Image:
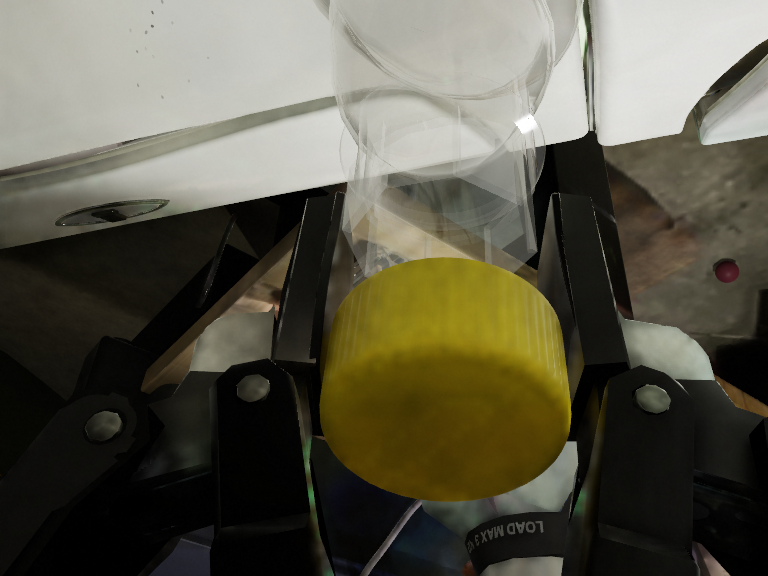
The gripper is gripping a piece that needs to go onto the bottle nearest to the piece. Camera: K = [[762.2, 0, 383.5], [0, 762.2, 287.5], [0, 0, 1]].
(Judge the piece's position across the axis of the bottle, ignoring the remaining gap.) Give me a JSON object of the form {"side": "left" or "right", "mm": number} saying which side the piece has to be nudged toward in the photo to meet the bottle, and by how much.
{"side": "left", "mm": 1}
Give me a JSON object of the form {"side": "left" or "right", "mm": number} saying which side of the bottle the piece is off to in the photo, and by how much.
{"side": "right", "mm": 1}
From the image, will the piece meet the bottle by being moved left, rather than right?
Yes
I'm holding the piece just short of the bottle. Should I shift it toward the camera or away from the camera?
I should shift it toward the camera.
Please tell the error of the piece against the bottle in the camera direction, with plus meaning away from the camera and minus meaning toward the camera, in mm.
+11 mm
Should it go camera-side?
Yes.
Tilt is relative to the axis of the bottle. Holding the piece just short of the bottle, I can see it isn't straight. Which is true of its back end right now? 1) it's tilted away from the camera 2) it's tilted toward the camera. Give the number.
2
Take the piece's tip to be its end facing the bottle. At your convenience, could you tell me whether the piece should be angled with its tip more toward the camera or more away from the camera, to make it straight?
Toward
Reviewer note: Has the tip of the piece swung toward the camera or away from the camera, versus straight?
The tip has swung 11° away from the camera.
